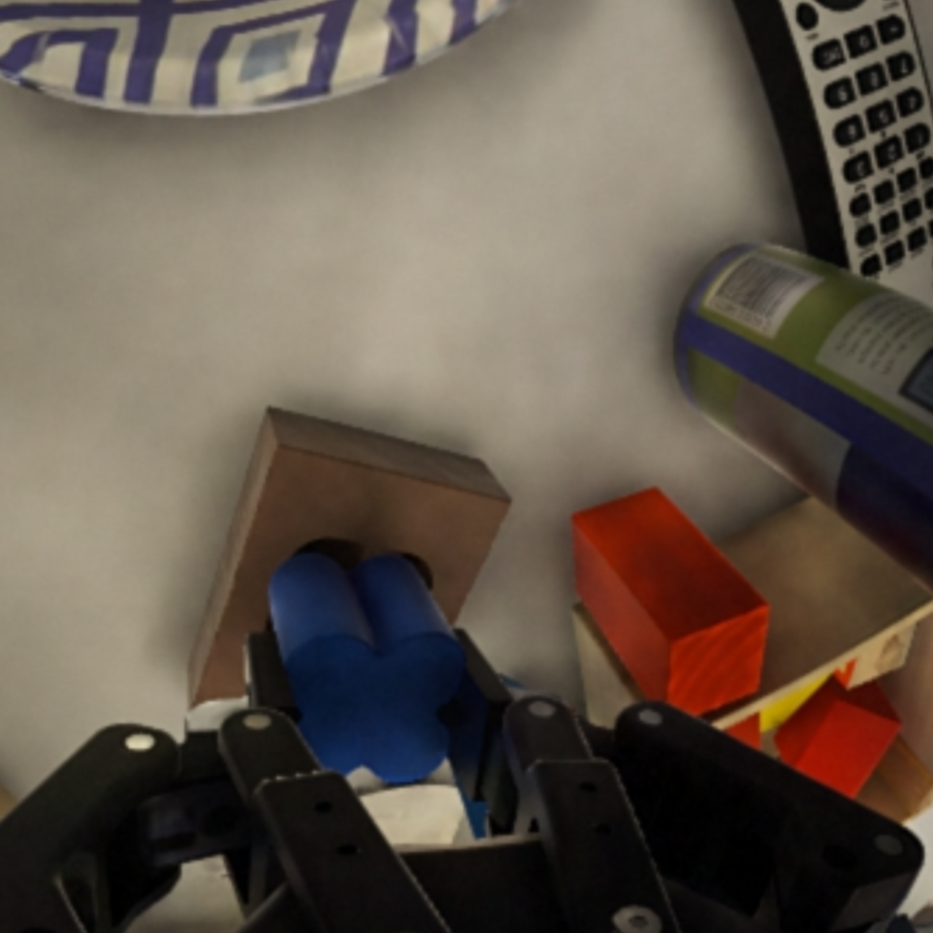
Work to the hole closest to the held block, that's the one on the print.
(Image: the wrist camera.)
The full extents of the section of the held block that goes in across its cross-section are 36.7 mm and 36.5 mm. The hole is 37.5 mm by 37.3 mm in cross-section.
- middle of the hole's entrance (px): (348, 610)
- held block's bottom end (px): (342, 622)
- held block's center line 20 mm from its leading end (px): (356, 665)
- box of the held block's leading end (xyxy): [262, 551, 424, 687]
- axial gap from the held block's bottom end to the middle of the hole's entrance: 4.5 mm
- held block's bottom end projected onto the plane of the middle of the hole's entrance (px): (339, 611)

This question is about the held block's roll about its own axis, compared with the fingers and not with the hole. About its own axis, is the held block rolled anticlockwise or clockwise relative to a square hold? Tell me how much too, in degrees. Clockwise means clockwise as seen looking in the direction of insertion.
clockwise, 0.7 degrees

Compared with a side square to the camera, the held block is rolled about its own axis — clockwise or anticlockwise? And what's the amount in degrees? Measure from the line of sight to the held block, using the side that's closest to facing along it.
clockwise, 21.2 degrees

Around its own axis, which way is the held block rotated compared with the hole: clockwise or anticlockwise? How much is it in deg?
anticlockwise, 13.1 degrees

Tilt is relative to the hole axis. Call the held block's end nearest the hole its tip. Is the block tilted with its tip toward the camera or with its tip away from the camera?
It's tilted 8.6° with its tip away from the camera.

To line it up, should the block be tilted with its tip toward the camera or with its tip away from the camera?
Tilt it 8.6° with its tip toward the camera.

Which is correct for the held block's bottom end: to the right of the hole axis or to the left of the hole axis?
left
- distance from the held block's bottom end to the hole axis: 2.2 mm
